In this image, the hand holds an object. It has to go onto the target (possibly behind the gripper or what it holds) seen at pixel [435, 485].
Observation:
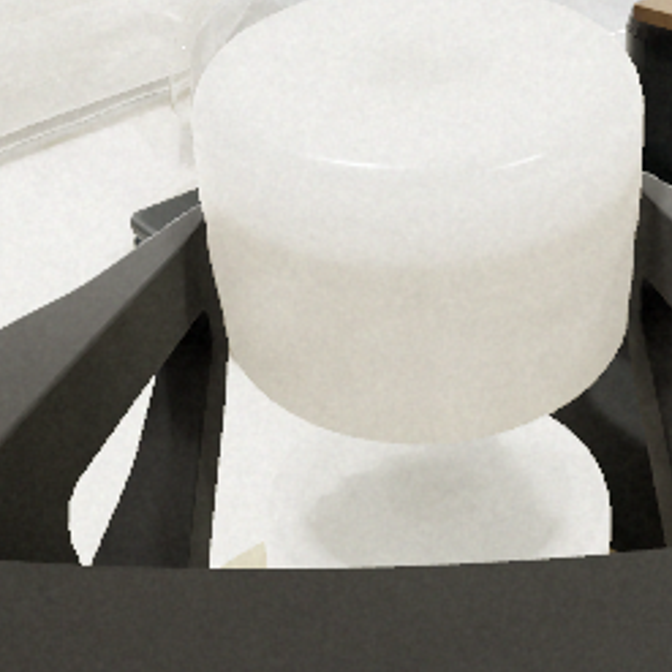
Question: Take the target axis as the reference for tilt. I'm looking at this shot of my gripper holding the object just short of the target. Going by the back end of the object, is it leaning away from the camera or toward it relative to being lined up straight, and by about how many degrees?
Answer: Toward the camera, 6.5°
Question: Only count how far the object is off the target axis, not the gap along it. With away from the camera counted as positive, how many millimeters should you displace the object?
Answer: -2.6 mm
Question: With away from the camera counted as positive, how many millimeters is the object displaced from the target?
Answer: 2.6 mm
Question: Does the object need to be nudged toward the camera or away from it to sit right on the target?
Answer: Toward it
